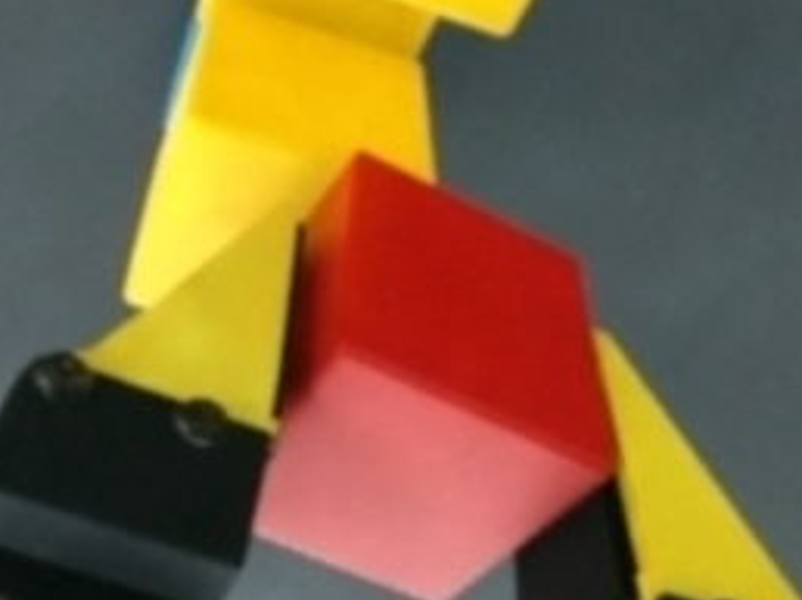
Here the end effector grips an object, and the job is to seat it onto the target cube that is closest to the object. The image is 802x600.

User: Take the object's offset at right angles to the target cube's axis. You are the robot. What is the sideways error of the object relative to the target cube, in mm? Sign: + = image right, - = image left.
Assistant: +16 mm
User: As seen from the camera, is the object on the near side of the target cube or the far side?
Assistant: far
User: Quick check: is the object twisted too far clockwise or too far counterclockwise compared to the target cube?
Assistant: clockwise
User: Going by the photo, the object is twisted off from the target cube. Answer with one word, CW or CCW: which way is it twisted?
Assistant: CW
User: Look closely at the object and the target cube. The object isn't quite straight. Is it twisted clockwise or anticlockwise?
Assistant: clockwise
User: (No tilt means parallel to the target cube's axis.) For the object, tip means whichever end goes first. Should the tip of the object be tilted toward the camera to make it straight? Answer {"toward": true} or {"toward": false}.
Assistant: {"toward": false}
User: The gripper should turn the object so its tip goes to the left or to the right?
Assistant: So the tip goes to the left.
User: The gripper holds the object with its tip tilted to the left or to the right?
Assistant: The tip is tilted to the right.
